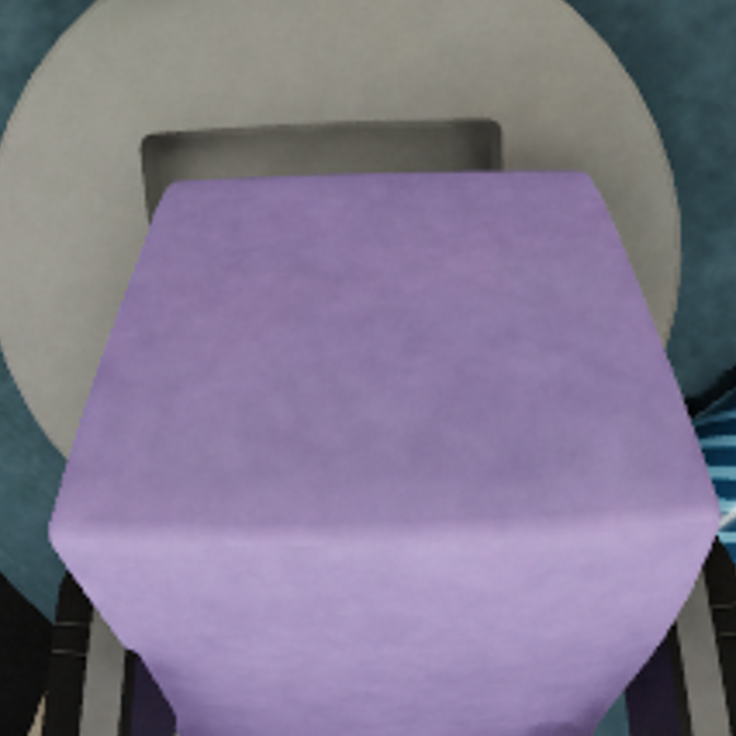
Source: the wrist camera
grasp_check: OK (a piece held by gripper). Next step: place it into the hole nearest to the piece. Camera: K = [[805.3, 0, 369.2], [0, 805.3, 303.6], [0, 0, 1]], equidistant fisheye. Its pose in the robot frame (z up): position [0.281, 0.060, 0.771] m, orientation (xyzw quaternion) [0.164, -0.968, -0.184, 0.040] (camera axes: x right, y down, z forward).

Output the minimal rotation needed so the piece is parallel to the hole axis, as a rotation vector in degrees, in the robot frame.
[17, 6, 0]
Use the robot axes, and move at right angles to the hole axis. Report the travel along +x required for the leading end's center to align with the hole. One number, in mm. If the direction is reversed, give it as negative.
10.0
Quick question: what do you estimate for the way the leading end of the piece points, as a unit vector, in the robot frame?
[0.10, -0.29, -0.95]
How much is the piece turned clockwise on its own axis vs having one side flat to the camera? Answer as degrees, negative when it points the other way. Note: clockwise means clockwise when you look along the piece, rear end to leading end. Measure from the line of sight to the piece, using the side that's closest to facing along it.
0
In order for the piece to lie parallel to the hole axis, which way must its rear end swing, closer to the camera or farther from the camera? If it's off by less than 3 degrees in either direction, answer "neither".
Closer
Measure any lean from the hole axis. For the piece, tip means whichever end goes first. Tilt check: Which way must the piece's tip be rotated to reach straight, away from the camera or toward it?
The tip must be rotated 18° away from the camera.
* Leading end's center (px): [382, 330]
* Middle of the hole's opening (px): [328, 296]
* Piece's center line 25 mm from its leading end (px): [385, 430]
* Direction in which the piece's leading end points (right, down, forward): [-0.01, -0.64, 0.77]
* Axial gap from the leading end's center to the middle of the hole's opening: 17.8 mm
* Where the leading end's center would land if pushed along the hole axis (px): [379, 295]
